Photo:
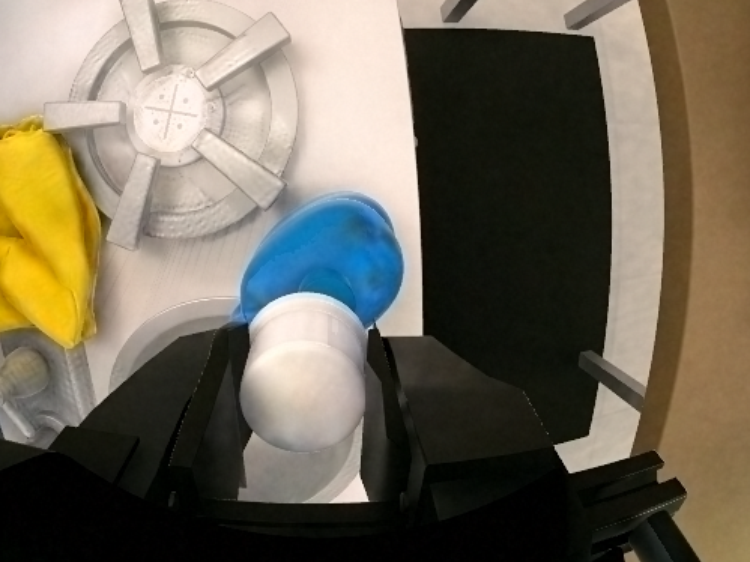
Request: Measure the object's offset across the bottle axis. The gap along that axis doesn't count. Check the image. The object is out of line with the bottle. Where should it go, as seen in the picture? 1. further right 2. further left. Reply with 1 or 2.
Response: 1
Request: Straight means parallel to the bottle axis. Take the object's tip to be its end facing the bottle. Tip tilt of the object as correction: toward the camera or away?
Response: As correction, the tip should be tilted 2.1° toward the camera.
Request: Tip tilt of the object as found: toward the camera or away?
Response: As found, the tip is tilted 2.1° away from the camera.
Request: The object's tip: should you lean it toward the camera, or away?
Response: toward
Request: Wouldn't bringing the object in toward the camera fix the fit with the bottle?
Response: Yes
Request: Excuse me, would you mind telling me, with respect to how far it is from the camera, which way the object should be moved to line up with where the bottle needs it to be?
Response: Nearer the camera
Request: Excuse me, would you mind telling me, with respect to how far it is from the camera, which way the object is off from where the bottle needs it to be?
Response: Too far from the camera
